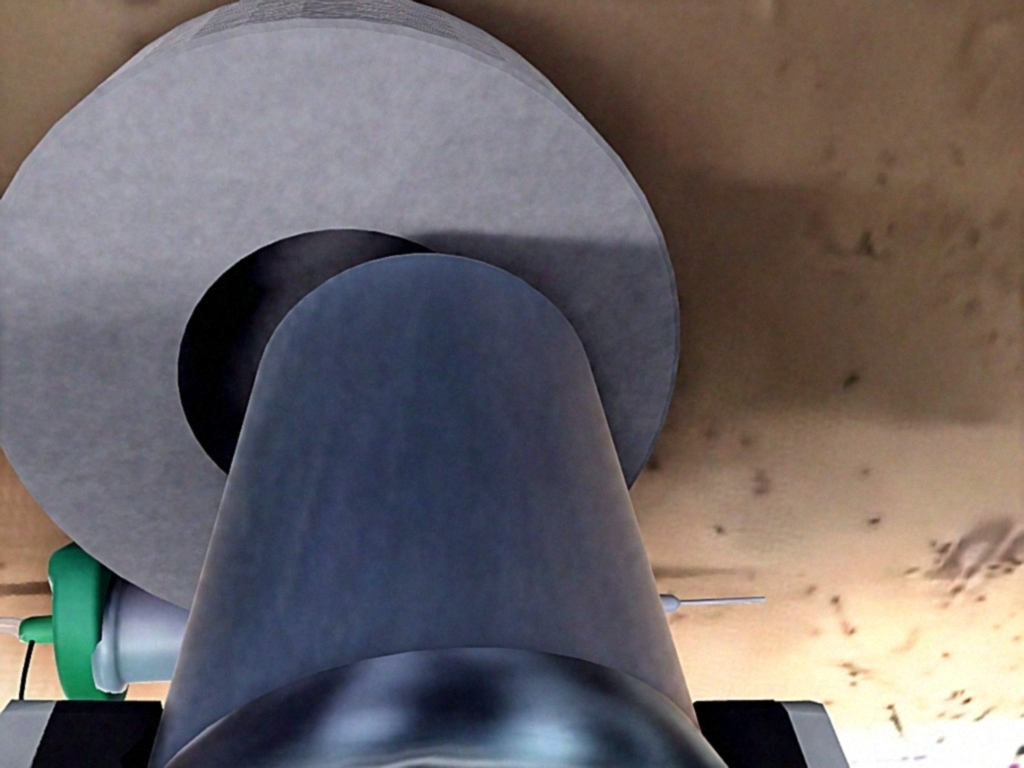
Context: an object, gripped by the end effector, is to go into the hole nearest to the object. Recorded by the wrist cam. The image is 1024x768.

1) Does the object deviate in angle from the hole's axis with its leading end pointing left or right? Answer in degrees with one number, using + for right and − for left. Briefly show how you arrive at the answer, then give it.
Leading end at [427, 396]
50 mm back along its center line: [430, 601]
If it were straight, that would be at [454, 582]
The difference has a component of 24.5 px left
At about 7.44 px/mm, that's 24.5 / 7.44 = 3.3 mm
Its back end leans asin(3.3 / 50) = 4° that way, so its leading end points right
Final answer: 4
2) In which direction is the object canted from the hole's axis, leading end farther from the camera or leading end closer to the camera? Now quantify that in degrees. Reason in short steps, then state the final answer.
If it were straight, the object would be seen about 30° from end-on
It's seen about 34° from end-on
Its back end leans 34 - 30 = 4° farther from the camera, so its leading end points closer to the camera
Final answer: closer, 4°
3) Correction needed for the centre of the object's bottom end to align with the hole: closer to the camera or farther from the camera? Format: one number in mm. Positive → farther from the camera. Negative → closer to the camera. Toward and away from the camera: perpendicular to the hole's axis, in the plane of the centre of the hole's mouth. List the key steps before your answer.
Leading end at [427, 396], hole at [350, 385]
Gap along the axis ≈ 5.6 mm
Pushed straight in, it lands at [424, 381]
Its miss has a component of 1.0 px farther from the camera
Scale that way ≈ 4.68 px/mm
Offset = 1.0 / 4.68 = 0.2 mm
Final answer: -0.2
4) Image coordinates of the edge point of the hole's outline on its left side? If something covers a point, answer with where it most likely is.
[179, 397]
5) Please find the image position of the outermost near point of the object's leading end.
[420, 249]
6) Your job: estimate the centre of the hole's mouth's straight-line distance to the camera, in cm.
16.9 cm
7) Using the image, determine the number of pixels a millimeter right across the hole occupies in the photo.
5.5
